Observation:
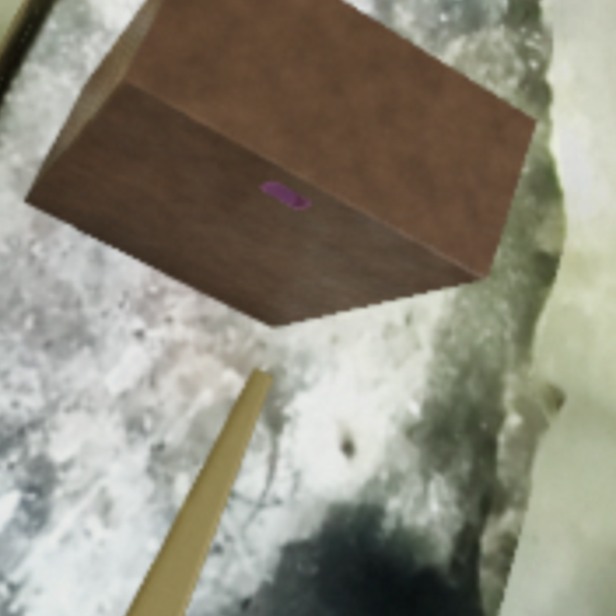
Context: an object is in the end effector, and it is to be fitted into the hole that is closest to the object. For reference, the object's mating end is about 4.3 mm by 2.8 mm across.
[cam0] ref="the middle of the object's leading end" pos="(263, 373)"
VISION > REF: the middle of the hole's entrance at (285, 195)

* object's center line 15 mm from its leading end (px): (209, 495)
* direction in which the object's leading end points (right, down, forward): [0.39, -0.82, 0.42]
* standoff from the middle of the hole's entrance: 23.3 mm
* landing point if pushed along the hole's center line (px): (330, 200)

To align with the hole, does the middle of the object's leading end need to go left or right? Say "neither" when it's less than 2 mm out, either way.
left

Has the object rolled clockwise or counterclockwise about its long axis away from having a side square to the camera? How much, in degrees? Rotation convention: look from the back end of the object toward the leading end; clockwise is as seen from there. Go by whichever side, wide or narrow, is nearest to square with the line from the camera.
Unclear from this view: probably between 33 degrees clockwise and 11 degrees counterclockwise. I'd look again from closer, or from another side.

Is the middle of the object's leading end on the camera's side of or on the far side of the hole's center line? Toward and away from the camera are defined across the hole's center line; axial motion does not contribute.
camera's side

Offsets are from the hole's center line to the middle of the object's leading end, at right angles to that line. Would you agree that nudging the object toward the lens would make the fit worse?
Yes

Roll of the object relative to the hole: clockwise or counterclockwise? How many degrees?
Unclear from this view: somewhere between 15 degrees clockwise and 29 degrees counterclockwise. A closer look or another angle would help.
